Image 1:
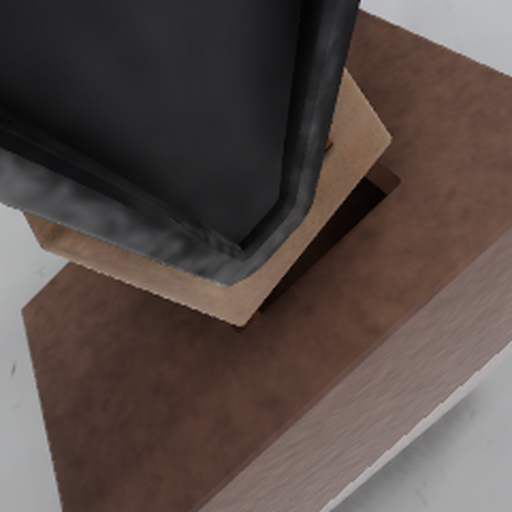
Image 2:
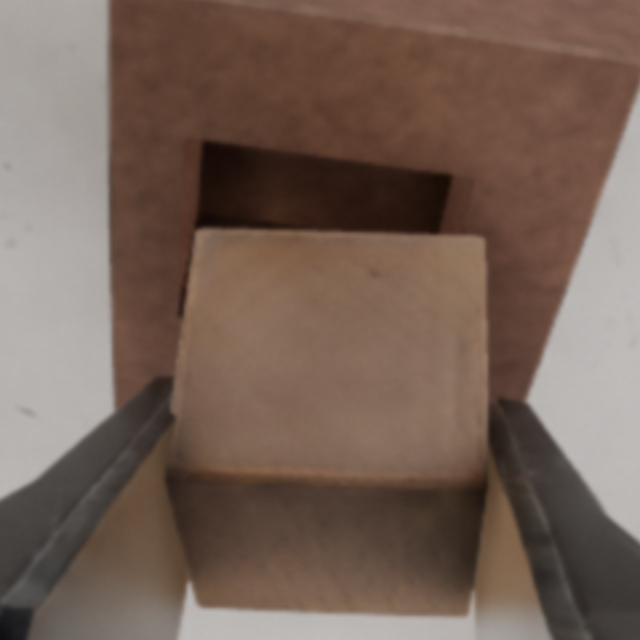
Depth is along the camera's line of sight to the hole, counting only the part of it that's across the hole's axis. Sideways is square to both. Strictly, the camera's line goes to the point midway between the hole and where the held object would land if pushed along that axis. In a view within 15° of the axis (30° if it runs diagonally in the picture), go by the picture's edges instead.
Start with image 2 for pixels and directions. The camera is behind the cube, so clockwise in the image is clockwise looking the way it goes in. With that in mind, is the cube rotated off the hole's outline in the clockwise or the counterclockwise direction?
It's rotated off in the counterclockwise direction.

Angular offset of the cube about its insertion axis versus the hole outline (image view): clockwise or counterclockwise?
counterclockwise

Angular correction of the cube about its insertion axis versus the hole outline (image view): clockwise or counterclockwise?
clockwise

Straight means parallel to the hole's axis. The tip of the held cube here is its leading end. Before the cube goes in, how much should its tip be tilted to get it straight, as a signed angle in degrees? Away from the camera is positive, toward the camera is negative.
+3°

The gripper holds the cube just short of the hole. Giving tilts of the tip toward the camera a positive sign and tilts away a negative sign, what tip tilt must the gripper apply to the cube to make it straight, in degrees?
-3°

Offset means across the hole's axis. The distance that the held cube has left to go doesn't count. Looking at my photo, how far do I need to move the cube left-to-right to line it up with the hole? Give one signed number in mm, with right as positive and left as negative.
-3.8 mm

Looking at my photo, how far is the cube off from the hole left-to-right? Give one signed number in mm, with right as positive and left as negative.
+3.8 mm

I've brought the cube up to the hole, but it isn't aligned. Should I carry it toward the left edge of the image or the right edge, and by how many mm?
The left edge, 3.8 mm

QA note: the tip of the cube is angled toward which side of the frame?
Left

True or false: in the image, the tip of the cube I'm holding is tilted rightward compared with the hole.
False

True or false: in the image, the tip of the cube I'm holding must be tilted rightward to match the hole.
True
